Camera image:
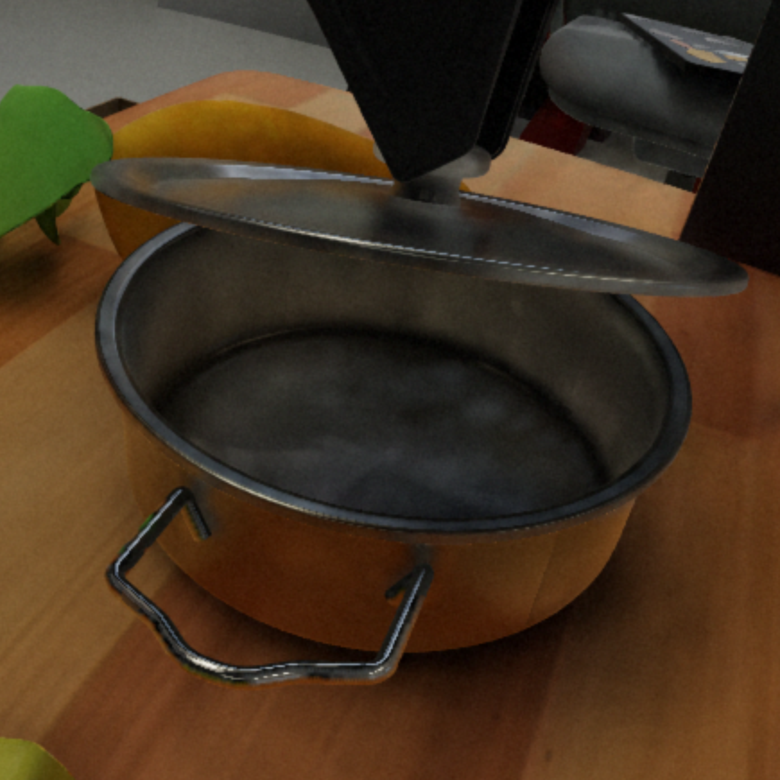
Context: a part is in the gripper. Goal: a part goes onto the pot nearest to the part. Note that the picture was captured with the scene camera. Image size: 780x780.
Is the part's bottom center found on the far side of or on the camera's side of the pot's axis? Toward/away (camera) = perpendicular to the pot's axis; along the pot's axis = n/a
Camera's side
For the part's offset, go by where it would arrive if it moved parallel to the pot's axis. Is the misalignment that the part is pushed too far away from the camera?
No
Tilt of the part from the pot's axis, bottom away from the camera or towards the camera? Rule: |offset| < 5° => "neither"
Towards
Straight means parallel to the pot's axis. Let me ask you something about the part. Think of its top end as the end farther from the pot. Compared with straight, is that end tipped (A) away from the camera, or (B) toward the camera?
A
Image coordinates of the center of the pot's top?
(401, 318)
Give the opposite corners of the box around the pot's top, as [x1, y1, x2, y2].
[94, 194, 694, 532]
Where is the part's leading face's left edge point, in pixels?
(112, 178)
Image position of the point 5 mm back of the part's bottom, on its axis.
(425, 192)
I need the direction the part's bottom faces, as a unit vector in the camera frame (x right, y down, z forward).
[-0.19, 0.96, 0.20]
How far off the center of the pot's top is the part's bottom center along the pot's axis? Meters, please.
0.018 m
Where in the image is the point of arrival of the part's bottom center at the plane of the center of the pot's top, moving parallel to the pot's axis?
(401, 323)
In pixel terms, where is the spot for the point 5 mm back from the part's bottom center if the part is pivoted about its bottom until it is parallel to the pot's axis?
(425, 195)
